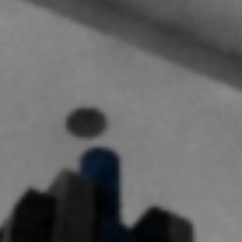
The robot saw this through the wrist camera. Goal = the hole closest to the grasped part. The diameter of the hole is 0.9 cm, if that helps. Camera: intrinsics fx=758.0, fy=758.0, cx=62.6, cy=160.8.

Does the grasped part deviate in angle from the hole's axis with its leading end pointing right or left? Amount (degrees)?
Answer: Can't tell exactly from this view: probably between 21° left and 10° right. I'd look again from closer, or from another side.
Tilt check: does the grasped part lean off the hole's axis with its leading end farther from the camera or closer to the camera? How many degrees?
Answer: Unclear from this view: probably between 21° closer and 14° farther. I'd look again from closer, or from another side.
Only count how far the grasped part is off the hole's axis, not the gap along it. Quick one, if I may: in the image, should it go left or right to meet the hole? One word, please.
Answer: left
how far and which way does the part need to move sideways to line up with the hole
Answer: 2.3 mm left
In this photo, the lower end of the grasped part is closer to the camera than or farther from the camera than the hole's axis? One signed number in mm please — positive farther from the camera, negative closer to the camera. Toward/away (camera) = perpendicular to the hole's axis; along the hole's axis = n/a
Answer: -6.2
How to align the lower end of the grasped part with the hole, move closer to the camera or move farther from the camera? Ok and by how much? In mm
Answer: farther, 6.2 mm
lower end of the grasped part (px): [99, 160]
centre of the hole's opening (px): [86, 123]
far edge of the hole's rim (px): [87, 138]
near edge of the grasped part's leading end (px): [99, 145]
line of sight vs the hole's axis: 42°
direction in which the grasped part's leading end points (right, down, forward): [0.04, -0.70, 0.71]
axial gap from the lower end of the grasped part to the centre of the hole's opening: 18.1 mm
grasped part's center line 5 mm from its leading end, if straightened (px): [100, 178]
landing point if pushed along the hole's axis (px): [96, 101]
